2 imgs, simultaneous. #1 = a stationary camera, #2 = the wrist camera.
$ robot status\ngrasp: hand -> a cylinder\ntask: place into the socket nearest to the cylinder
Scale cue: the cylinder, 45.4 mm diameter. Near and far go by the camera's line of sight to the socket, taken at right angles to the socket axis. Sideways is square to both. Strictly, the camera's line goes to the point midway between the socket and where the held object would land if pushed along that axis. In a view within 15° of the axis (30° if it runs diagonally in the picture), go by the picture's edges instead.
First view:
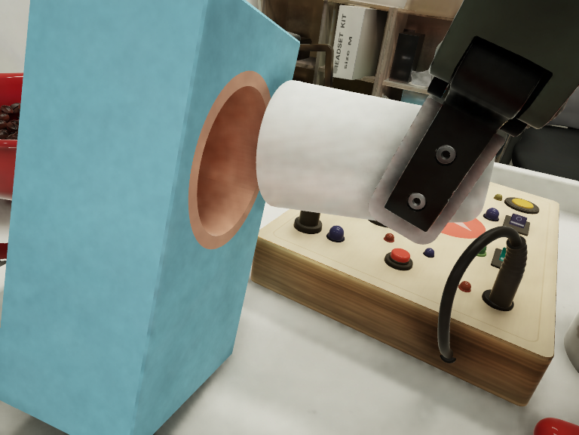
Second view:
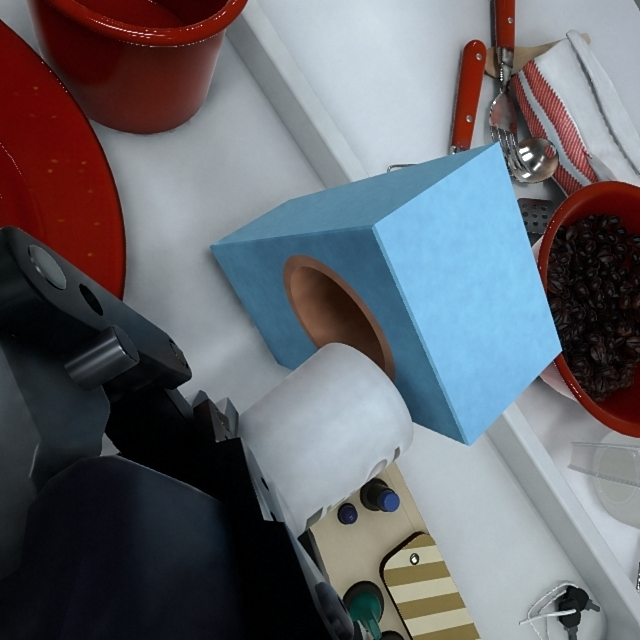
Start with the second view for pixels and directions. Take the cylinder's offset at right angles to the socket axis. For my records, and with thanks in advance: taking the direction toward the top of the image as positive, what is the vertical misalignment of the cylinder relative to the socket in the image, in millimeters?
-25.7 mm
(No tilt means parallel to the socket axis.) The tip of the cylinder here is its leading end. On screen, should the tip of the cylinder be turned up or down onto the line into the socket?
up
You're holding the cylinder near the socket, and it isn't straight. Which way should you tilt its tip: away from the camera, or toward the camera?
toward
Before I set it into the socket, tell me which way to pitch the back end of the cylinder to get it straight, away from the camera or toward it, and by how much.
Away from the camera by 6.7°
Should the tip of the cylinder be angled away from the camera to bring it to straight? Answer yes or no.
no
